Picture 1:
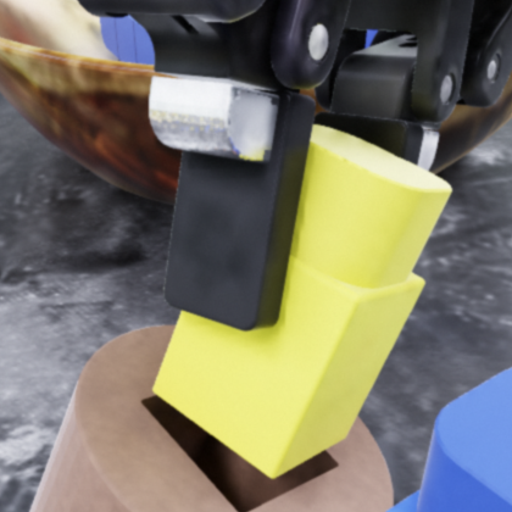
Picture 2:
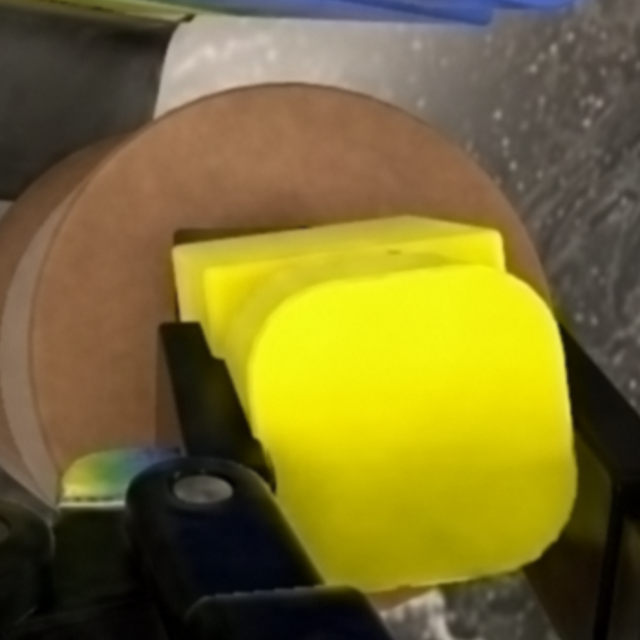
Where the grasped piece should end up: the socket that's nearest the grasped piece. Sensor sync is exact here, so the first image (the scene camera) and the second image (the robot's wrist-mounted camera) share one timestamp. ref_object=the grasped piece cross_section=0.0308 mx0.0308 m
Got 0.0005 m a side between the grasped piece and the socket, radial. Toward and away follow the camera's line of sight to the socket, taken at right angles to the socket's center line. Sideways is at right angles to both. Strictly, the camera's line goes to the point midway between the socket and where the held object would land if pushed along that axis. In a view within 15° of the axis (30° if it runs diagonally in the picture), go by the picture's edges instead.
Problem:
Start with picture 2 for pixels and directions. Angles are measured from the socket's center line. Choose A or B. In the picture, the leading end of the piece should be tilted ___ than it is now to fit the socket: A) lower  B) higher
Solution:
A
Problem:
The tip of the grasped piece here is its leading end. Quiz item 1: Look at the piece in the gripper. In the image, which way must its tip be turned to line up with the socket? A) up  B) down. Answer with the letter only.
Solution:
B
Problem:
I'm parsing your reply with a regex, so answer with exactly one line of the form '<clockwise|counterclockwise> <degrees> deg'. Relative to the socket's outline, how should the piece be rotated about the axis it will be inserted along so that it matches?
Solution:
clockwise 6 deg
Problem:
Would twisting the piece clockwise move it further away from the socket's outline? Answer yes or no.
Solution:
No
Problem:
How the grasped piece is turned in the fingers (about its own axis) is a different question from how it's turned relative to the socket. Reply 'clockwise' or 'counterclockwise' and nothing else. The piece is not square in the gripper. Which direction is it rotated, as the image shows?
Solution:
counterclockwise
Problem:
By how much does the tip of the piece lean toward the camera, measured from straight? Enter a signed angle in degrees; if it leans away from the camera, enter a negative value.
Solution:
-7°
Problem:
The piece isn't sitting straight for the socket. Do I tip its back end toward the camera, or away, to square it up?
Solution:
Away
